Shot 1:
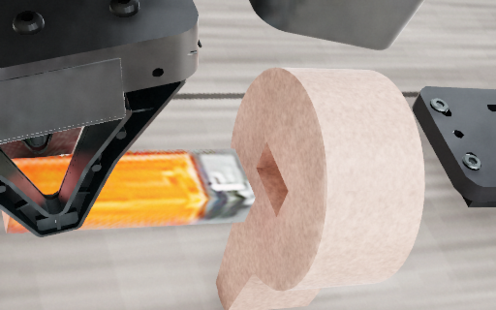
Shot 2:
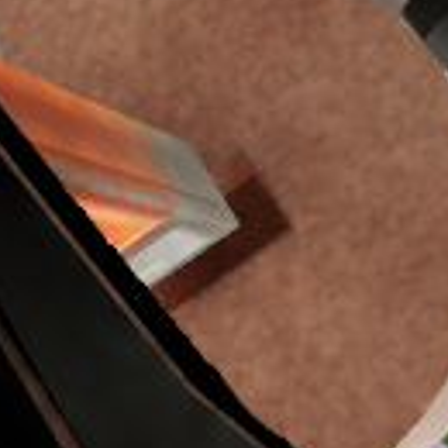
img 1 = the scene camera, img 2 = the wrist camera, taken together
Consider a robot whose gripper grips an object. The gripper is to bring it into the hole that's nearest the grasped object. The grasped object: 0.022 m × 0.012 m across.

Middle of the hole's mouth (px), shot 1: (271, 179)
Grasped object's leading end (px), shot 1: (239, 184)
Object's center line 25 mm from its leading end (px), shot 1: (168, 187)
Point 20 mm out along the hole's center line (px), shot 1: (216, 180)
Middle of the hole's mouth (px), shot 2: (195, 238)
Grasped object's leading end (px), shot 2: (141, 236)
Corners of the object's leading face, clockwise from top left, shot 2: (49, 245), (190, 143), (239, 225), (91, 326)
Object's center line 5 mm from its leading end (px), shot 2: (123, 232)
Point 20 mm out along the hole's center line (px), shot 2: (129, 218)
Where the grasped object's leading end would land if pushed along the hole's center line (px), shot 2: (181, 248)
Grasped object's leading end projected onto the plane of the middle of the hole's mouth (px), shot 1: (273, 183)
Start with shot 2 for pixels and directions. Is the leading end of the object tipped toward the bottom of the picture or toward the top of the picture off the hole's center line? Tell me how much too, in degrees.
1 degree up
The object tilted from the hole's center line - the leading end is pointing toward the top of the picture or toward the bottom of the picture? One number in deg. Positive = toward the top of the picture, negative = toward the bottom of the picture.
+1
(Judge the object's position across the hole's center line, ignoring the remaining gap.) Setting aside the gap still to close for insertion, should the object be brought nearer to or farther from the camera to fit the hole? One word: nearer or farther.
nearer
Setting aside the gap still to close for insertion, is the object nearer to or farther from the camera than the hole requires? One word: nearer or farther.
farther
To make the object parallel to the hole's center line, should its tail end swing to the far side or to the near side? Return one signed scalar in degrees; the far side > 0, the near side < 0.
0
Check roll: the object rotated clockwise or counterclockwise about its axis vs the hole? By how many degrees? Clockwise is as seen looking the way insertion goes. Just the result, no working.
0 degrees
